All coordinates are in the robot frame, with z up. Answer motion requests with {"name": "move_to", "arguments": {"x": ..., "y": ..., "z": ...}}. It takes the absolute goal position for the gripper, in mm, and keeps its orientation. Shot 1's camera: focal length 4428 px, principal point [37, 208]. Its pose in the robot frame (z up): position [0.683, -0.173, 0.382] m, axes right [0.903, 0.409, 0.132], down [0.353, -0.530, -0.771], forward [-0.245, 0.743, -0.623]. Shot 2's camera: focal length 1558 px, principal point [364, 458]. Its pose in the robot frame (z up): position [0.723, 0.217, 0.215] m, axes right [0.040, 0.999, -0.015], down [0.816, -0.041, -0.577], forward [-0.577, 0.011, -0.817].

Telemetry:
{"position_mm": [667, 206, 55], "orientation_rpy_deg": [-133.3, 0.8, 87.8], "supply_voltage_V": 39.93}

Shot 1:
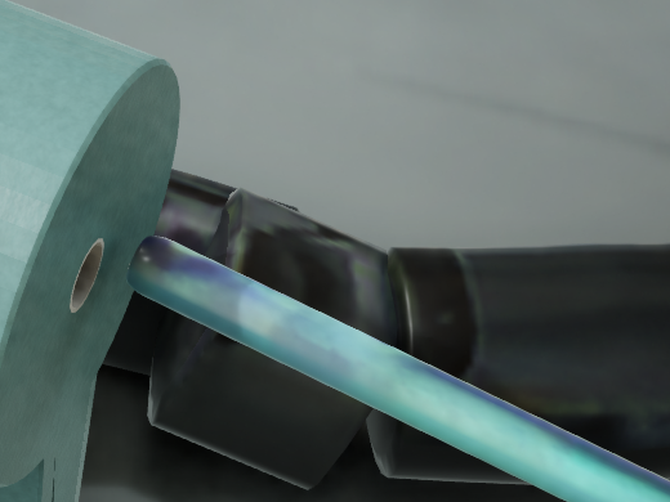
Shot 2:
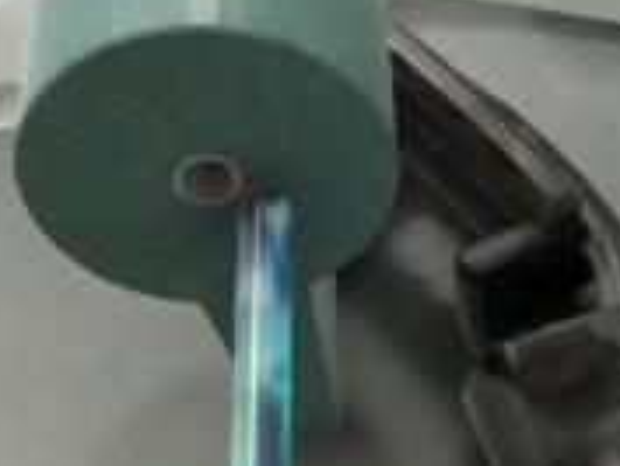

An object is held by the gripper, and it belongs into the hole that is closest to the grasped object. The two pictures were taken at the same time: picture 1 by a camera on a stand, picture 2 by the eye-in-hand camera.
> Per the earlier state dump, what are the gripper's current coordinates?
[667, 206, 55]
